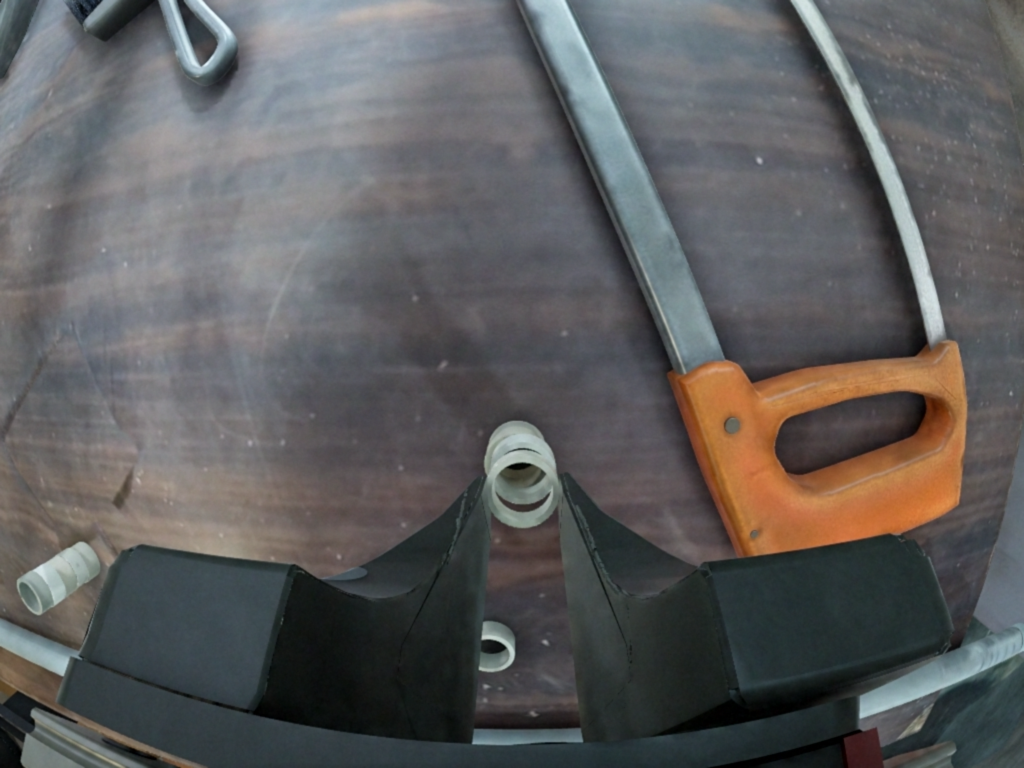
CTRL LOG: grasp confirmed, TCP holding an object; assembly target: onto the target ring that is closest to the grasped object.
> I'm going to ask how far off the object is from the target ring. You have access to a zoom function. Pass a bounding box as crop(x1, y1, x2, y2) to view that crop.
crop(450, 420, 580, 550)
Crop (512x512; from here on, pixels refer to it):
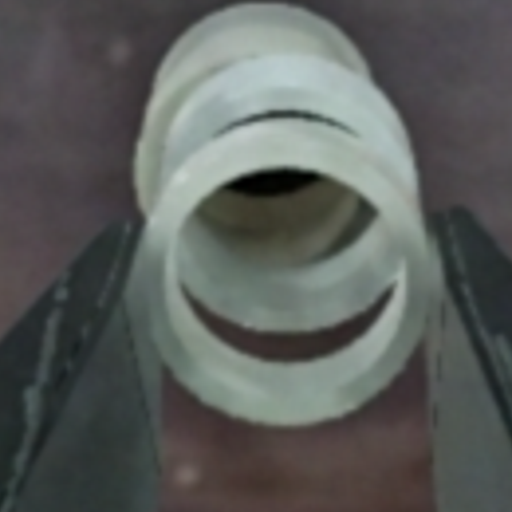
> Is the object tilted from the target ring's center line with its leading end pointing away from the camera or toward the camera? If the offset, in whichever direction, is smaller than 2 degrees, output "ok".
Away
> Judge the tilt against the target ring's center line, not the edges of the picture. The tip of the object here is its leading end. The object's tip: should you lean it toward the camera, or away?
toward
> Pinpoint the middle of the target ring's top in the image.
[287, 212]
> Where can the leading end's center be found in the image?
[287, 255]
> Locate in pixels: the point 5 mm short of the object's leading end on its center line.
[286, 269]
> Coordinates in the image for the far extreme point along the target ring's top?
[287, 334]
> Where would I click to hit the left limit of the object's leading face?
[148, 254]
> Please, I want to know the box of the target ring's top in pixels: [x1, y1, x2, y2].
[155, 84, 419, 334]
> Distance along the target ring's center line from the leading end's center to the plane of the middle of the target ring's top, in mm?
8 mm
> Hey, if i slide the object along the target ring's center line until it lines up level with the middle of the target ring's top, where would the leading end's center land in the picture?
[287, 218]
